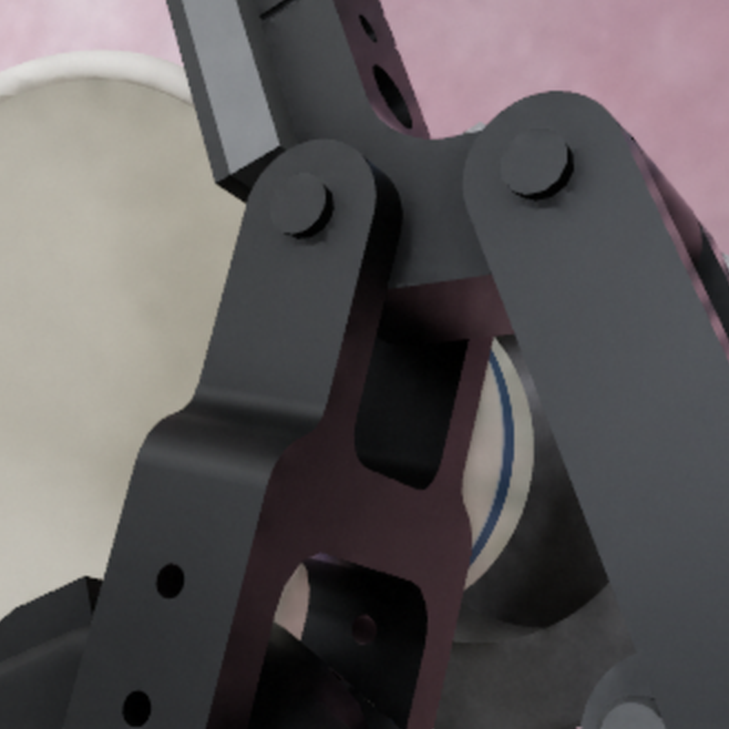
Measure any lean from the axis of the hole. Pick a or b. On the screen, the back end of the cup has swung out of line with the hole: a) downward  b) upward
b
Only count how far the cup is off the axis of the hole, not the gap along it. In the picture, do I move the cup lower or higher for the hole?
Move it higher in the picture.
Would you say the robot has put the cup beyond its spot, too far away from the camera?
Yes
